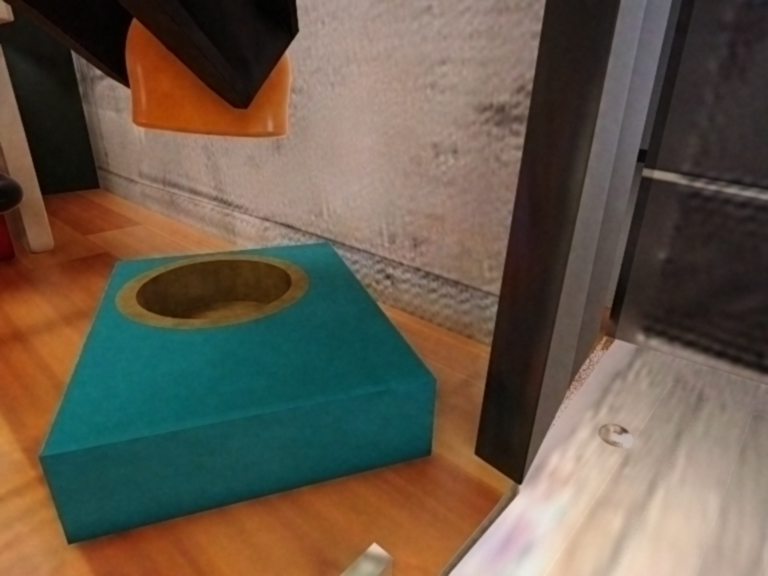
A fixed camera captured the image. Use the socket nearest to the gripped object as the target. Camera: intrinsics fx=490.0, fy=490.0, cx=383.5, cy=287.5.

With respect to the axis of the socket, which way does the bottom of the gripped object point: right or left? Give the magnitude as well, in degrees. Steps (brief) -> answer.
Bottom at (214, 130)
10 mm back along its center line: (212, 87)
If it were straight, that would be at (209, 87)
The difference has a component of 3.8 px right
At about 4.3 px/mm, that's 3.8 / 4.3 = 0.9 mm
Its top leans asin(0.9 / 10) = 5° that way, so its bottom points left
So: left, 5°

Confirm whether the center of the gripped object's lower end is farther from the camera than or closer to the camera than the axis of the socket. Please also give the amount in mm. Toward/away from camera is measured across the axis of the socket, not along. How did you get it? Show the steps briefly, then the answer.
Bottom at (214, 130), socket at (217, 285)
Gap along the axis ≈ 41.7 mm
Pushed straight in, it lands at (231, 282)
Its miss has a component of 1.1 px farther from the camera
Scale that way ≈ 1.34 px/mm
Offset = 1.1 / 1.34 = 0.8 mm
So: farther, 0.8 mm

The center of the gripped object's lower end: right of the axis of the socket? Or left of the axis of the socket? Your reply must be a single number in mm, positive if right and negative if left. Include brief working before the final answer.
Bottom at (214, 130), socket at (217, 285)
Gap along the axis ≈ 41.7 mm
Pushed straight in, it lands at (231, 282)
Its miss has a component of 14.7 px right
Scale that way ≈ 3.69 px/mm
Offset = 14.7 / 3.69 = 4.0 mm
So: 4.0

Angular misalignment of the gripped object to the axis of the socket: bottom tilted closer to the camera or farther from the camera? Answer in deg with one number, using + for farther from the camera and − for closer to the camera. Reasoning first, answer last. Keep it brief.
If it were straight, the gripped object would be seen about 84° from end-on
It's seen about 87° from end-on
Its top leans 87 - 84 = 3° farther from the camera, so its bottom points closer to the camera
So: -3

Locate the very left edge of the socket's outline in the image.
(135, 293)

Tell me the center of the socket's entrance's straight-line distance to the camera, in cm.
14.6 cm

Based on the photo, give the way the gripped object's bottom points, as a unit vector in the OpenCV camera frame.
[-0.09, 0.94, 0.34]
